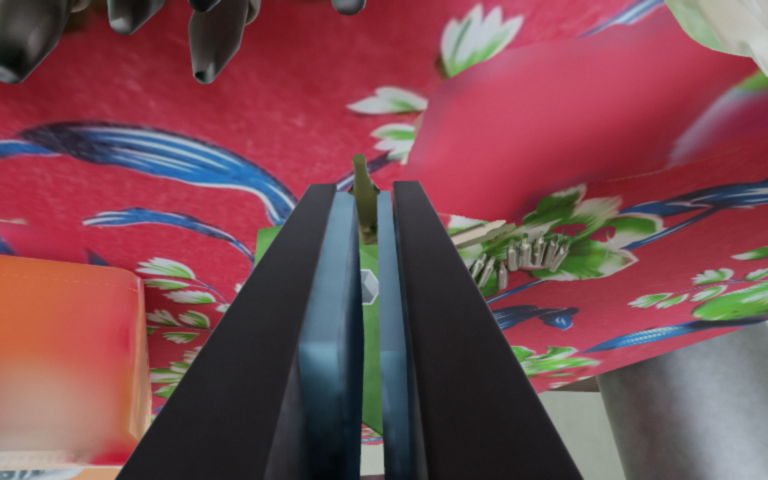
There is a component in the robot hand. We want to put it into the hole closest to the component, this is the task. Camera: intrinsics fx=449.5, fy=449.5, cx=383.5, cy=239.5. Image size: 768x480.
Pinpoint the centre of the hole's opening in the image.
[358, 286]
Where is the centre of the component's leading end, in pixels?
[371, 236]
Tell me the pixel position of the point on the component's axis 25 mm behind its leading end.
[358, 157]
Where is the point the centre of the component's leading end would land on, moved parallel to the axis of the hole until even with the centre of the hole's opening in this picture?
[358, 274]
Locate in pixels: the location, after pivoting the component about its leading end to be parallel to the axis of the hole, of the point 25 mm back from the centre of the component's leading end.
[390, 177]
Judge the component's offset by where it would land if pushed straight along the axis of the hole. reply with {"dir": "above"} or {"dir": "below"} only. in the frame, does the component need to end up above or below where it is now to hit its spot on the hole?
{"dir": "below"}
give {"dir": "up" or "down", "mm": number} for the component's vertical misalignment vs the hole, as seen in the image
{"dir": "up", "mm": 2.9}
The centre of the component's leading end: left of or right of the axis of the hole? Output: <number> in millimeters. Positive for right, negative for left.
-0.2
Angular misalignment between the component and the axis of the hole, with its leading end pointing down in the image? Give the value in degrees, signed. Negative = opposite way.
7
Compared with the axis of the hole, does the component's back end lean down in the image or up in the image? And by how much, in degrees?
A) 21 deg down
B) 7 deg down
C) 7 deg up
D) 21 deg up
C
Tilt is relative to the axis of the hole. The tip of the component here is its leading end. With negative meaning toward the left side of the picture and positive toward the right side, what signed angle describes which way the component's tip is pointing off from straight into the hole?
+9°
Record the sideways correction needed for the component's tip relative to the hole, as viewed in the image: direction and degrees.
Left, 9°
